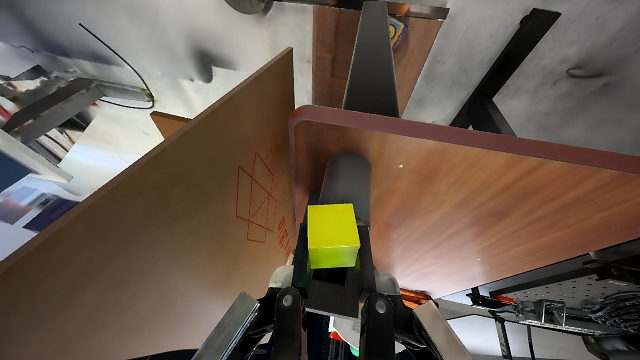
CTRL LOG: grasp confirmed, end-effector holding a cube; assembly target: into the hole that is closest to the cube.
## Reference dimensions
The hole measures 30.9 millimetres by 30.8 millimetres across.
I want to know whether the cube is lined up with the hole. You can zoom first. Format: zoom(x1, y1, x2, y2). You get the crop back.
zoom(280, 220, 380, 320)
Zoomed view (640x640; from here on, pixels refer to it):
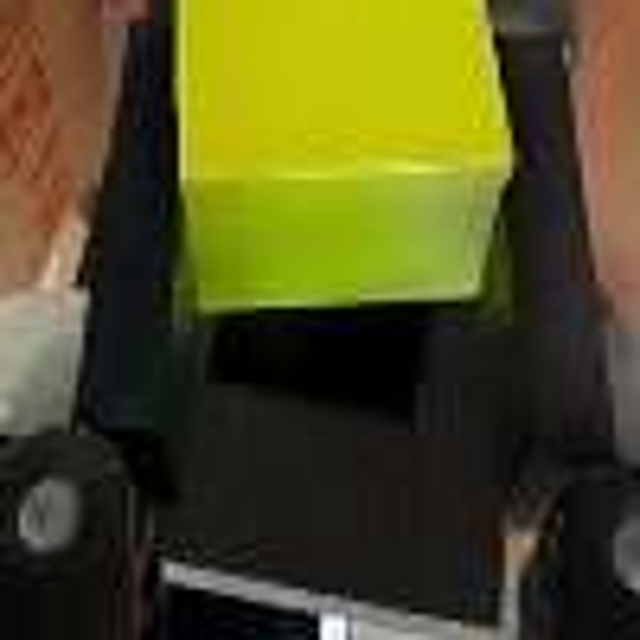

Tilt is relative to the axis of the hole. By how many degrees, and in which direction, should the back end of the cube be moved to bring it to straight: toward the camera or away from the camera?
4.9°, toward the camera

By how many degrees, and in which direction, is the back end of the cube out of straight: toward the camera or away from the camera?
4.9°, away from the camera

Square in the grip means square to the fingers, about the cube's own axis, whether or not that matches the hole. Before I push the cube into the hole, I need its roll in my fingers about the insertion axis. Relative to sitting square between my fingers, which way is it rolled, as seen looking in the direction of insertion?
Counterclockwise
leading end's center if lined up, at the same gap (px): (330, 147)

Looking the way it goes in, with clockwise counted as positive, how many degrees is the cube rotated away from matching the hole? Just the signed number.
-13.1

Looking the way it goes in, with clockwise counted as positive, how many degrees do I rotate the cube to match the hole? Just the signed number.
+13.1
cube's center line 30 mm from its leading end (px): (333, 24)
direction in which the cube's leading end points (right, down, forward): [0.02, 0.69, 0.72]

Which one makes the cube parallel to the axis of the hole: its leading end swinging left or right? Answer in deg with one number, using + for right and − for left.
0.0
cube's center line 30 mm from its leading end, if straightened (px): (332, 49)
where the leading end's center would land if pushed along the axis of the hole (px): (319, 299)
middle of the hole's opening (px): (323, 279)
